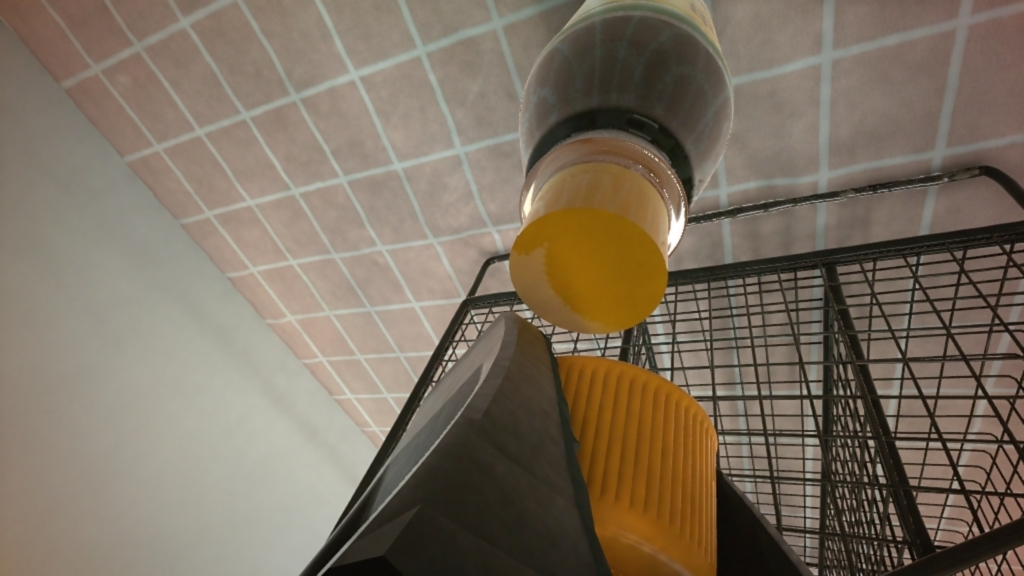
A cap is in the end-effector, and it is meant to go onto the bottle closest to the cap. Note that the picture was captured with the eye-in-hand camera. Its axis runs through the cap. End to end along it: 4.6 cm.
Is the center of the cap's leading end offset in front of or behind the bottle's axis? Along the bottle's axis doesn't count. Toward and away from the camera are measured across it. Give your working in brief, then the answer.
Leading end at (596,428), bottle at (585,277)
Gap along the axis ≈ 19.3 mm
Pushed straight on, it lands at (610,335)
Its miss has a component of 52.4 px away from the viewer
Scale that way ≈ 4.47 px/mm
Offset = 52.4 / 4.47 = 11.7 mm
Final answer: behind
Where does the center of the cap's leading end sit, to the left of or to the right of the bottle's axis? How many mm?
right, 5.8 mm
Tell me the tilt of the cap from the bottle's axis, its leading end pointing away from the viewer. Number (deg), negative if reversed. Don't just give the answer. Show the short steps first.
Leading end at (596,428)
10 mm back along its center line: (586,495)
If it were straight, that would be at (587,494)
The difference has a component of 0.9 px away from the viewer
At about 3.85 px/mm, that's 0.9 / 3.85 = 0.2 mm
Its tail end leans asin(0.2 / 10) = 1° that way, so its leading end points toward the viewer
Final answer: -1
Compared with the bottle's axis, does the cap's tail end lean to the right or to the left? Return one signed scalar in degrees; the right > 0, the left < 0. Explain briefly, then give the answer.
Leading end at (596,428)
10 mm back along its center line: (586,495)
If it were straight, that would be at (587,494)
The difference has a component of 0.6 px to the left
At about 8.04 px/mm, that's 0.6 / 8.04 = 0.1 mm
Its tail end leans asin(0.1 / 10) = 1° that way, so its leading end points to the right
Final answer: -1
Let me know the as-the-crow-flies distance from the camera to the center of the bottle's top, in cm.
7.5 cm
